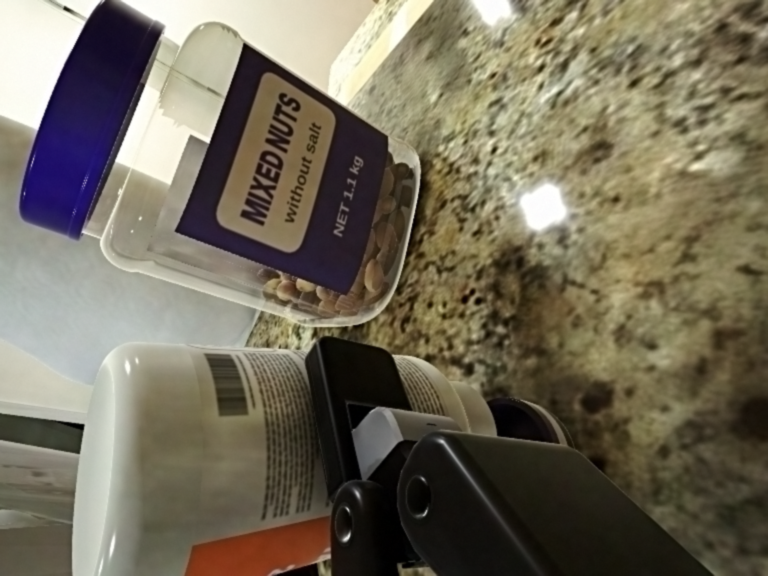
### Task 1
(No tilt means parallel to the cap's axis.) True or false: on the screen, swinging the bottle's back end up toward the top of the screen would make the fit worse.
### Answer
False
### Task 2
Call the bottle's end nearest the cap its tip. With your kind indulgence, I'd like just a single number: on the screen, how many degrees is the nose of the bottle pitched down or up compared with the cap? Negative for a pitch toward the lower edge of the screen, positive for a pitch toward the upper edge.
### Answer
+11°
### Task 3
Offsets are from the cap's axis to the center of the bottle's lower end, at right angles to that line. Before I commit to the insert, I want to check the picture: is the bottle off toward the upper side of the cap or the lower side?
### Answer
It's off toward the upper side in the picture.
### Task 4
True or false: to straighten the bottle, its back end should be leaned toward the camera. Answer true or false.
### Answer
false
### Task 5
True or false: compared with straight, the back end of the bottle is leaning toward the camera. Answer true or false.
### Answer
true
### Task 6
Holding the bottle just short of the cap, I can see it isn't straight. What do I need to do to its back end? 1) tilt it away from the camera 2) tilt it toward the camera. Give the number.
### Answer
1
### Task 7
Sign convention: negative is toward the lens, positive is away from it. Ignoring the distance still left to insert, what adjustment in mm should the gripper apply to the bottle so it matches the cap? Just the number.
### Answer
-8.7
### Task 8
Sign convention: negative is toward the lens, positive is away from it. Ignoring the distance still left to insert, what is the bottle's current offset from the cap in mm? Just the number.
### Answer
8.7
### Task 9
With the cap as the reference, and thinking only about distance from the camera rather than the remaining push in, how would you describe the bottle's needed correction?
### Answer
Closer to the camera
